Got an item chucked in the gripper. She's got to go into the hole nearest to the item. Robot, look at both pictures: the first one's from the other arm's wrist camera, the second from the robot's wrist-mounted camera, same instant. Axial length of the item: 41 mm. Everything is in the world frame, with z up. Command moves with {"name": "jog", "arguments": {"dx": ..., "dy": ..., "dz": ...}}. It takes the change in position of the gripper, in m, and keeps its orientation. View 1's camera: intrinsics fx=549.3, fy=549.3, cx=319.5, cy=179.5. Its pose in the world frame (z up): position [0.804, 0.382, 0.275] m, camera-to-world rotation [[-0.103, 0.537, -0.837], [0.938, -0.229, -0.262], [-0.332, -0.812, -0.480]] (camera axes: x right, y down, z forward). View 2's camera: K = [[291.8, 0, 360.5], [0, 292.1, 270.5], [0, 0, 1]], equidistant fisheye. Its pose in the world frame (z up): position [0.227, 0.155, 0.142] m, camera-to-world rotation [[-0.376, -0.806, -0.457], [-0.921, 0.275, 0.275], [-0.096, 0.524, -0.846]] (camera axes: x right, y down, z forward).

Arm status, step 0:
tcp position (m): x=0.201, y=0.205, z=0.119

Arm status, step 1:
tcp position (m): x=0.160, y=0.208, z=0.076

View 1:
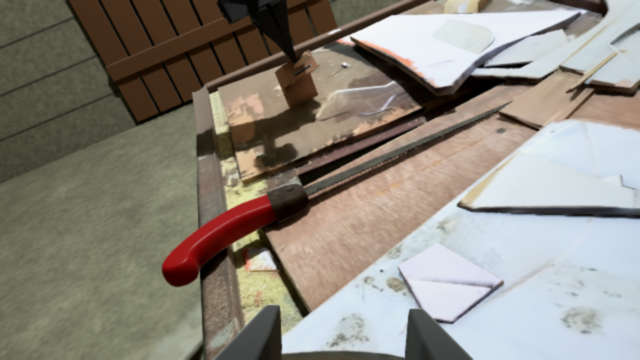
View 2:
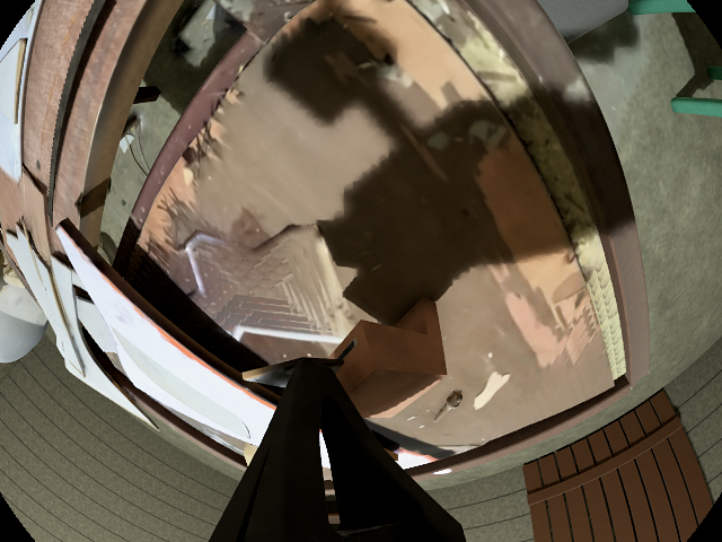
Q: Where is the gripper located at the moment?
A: x=0.160, y=0.208, z=0.076

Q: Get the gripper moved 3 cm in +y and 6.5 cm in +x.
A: {"name": "jog", "arguments": {"dx": 0.065, "dy": 0.030, "dz": 0.000}}

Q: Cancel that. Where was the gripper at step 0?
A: x=0.201, y=0.205, z=0.119
